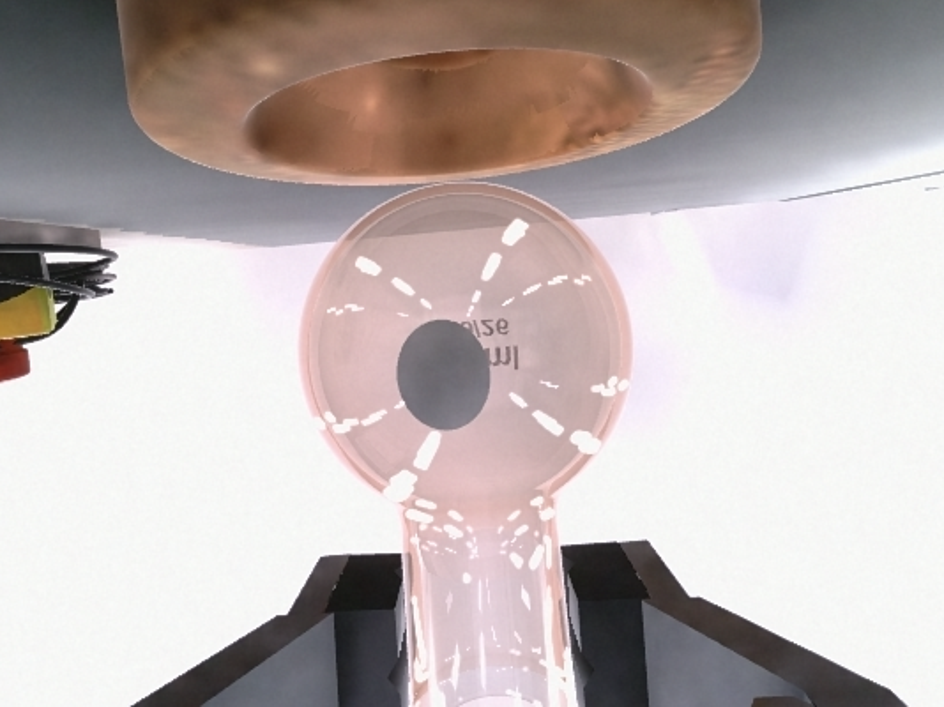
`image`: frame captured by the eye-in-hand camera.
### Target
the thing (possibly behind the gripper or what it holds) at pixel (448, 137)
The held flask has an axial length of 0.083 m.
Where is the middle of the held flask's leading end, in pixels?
(452, 190)

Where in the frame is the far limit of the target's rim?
(451, 172)

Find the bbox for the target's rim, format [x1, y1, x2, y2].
[243, 53, 652, 175]

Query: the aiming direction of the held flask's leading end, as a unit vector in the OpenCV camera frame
[-0.08, -0.99, 0.13]

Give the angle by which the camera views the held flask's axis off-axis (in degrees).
72 deg

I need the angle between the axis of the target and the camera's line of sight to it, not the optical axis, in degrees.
76 deg

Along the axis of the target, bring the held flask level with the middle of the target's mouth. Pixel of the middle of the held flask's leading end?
(448, 149)

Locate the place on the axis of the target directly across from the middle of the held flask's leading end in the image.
(453, 182)

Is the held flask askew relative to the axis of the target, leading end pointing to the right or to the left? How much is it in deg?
Right, 1 deg

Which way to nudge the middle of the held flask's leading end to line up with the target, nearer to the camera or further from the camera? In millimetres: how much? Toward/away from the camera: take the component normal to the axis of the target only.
Nearer, 7.7 mm

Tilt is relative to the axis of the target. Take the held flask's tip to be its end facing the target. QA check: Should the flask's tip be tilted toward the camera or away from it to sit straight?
The tip should be tilted 10° toward the camera.
